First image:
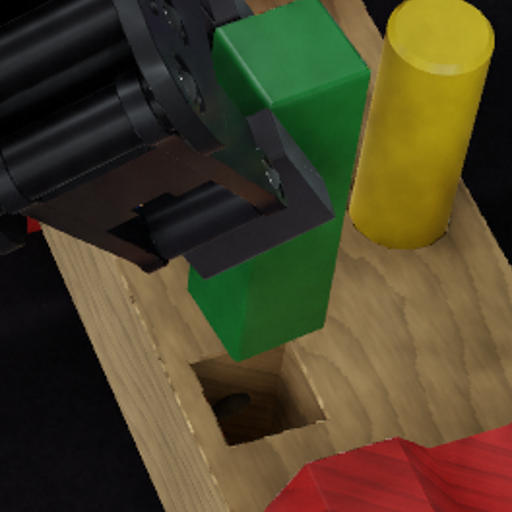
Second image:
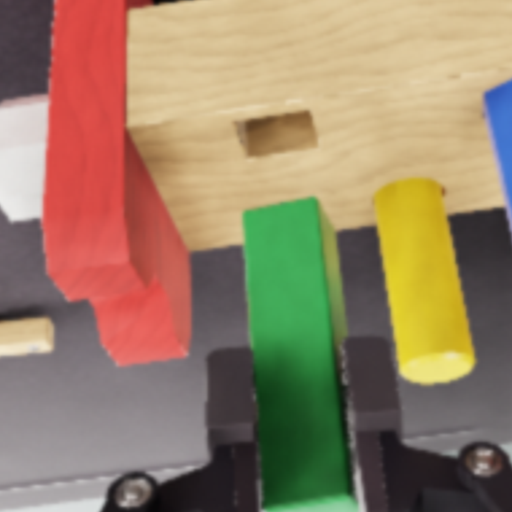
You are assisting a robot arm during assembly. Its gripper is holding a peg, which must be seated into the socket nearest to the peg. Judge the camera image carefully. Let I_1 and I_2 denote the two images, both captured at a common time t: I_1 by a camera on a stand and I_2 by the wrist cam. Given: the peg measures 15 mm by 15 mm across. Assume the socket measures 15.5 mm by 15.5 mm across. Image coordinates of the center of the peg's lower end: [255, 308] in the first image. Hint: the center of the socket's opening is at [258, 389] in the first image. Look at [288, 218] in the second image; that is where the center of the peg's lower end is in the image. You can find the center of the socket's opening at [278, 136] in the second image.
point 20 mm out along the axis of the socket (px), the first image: [272, 308]
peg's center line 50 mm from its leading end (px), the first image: [290, 69]
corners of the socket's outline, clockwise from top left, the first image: [190, 362], [287, 335], [328, 417], [229, 446]
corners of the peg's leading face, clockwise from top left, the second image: [240, 208], [316, 192], [335, 227], [262, 242]
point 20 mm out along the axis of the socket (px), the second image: [286, 224]
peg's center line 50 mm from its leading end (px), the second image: [314, 490]
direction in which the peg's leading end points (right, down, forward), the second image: [-0.08, -0.77, 0.63]
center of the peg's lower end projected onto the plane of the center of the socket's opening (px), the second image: [280, 130]
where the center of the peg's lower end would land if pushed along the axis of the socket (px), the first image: [242, 389]
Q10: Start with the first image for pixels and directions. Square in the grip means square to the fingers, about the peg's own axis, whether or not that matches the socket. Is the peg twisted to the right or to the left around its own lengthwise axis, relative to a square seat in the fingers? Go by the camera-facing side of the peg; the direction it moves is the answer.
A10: right
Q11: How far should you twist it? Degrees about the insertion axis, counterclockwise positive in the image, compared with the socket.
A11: -7
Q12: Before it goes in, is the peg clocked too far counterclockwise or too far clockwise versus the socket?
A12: counterclockwise
